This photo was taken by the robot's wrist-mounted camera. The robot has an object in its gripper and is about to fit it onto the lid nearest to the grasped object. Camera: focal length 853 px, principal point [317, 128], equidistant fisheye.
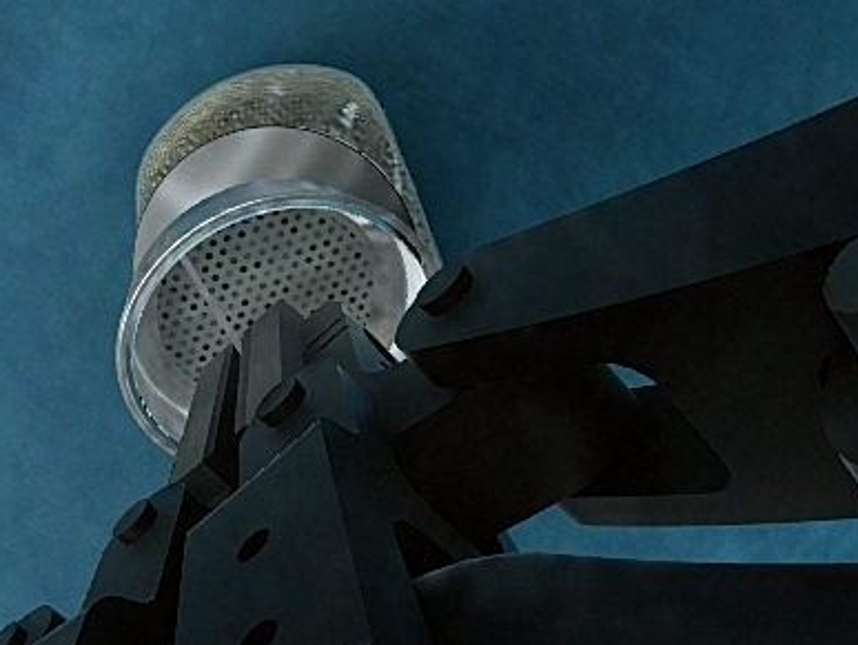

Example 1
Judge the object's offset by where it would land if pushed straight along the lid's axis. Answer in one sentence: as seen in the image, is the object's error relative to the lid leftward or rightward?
Its error is rightward.

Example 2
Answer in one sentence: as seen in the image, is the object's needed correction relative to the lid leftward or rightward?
Its needed correction is leftward.

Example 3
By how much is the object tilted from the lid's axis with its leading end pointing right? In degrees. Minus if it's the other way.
-19.5

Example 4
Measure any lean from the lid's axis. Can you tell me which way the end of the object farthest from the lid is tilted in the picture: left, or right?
Right

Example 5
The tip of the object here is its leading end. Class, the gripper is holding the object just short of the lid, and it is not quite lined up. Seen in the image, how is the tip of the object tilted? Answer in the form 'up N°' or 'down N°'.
up 18.4°

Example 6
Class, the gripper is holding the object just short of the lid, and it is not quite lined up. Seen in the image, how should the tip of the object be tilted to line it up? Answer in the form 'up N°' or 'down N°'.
down 18.4°

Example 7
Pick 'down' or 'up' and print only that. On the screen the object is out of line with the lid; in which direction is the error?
up

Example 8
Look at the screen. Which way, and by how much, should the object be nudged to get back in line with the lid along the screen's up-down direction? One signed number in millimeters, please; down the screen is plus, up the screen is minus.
+2 mm

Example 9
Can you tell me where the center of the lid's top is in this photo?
[274, 272]

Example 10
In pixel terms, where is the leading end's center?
[267, 305]

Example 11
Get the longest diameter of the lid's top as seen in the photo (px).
292 px

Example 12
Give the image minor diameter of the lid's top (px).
284 px

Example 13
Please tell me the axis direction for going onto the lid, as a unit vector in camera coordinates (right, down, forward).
[0.06, 0.00, 1.00]

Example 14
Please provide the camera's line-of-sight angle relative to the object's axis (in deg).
33.0°

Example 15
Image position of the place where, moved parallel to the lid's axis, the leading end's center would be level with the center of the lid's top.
[292, 261]

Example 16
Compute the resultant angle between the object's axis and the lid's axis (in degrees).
27.3°
